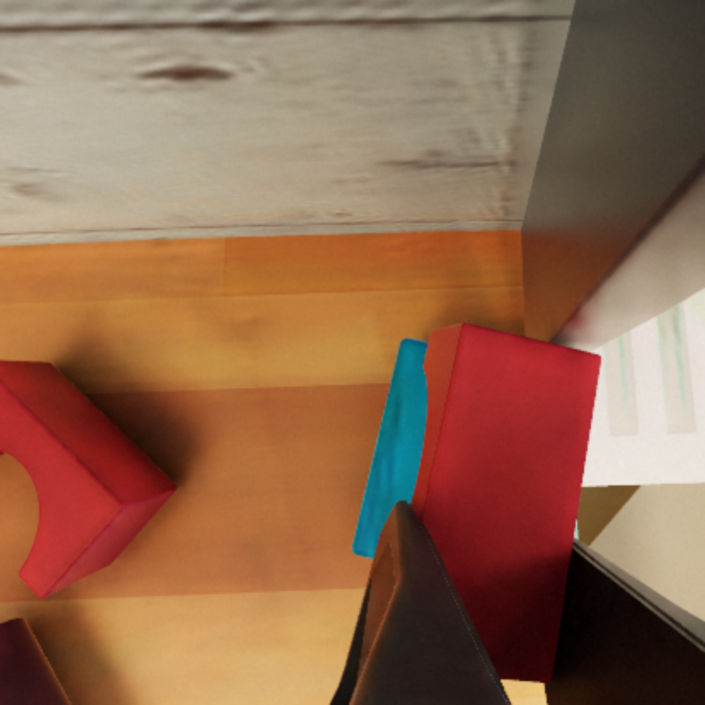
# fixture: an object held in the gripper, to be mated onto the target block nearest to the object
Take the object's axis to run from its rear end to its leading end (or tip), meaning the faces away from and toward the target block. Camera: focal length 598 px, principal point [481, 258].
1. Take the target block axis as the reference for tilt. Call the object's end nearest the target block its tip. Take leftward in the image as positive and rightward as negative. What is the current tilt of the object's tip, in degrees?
17°
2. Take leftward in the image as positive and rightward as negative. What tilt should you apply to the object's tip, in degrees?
-17°
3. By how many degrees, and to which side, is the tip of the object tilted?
17° to the left
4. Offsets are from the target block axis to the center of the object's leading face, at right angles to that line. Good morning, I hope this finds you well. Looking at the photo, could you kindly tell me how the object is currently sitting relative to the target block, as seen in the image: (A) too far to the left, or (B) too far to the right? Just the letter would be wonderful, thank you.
B
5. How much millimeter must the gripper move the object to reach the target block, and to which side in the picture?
10 mm to the left
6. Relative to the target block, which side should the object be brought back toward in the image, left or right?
Left
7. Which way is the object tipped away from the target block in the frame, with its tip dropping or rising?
rising
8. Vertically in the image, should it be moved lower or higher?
Higher
